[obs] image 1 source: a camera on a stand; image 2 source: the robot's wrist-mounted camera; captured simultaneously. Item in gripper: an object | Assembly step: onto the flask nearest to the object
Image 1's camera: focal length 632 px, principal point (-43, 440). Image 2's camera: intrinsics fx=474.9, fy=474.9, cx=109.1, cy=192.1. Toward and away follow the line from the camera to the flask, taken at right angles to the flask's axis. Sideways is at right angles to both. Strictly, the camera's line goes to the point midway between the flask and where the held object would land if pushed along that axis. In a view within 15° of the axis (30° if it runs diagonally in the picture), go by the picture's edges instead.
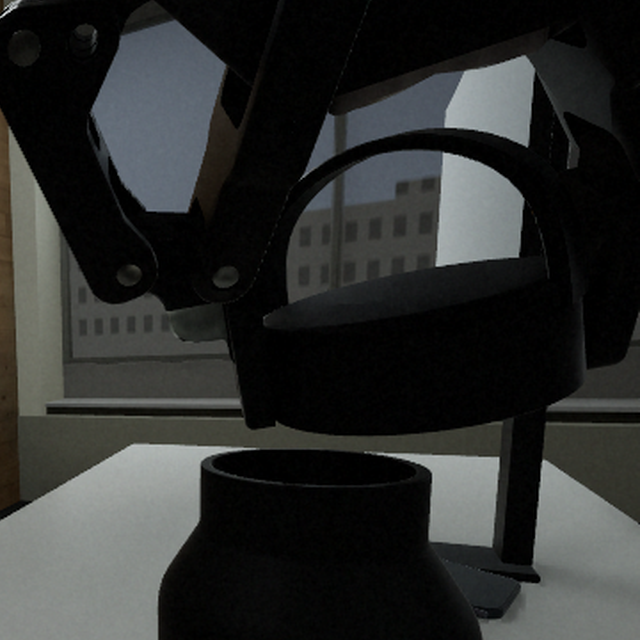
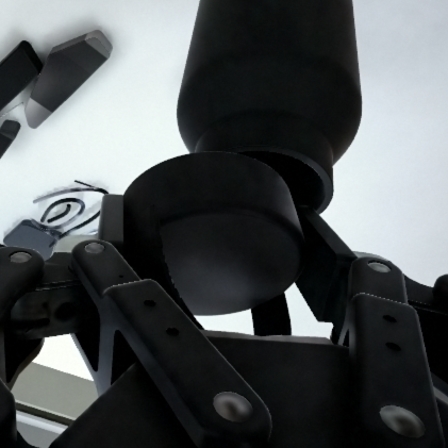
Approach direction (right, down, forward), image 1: [0.05, 0.99, 0.15]
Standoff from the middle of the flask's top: 19.0 mm
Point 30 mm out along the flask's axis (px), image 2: (253, 261)
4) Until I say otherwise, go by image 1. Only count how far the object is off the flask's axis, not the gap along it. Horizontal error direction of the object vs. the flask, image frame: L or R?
R
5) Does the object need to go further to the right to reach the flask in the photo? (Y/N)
N
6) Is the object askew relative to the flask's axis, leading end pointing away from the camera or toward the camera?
Away
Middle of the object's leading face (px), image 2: (202, 214)
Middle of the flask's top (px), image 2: (258, 192)
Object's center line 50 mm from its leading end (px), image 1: (381, 174)
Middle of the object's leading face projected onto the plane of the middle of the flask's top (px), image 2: (208, 173)
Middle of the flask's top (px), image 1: (307, 464)
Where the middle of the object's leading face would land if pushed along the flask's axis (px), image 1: (403, 470)
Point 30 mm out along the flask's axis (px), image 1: (311, 348)
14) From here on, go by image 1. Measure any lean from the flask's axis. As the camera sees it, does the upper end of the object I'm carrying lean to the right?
No
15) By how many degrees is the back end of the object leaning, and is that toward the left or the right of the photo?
9°, toward the left.
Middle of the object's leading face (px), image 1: (408, 391)
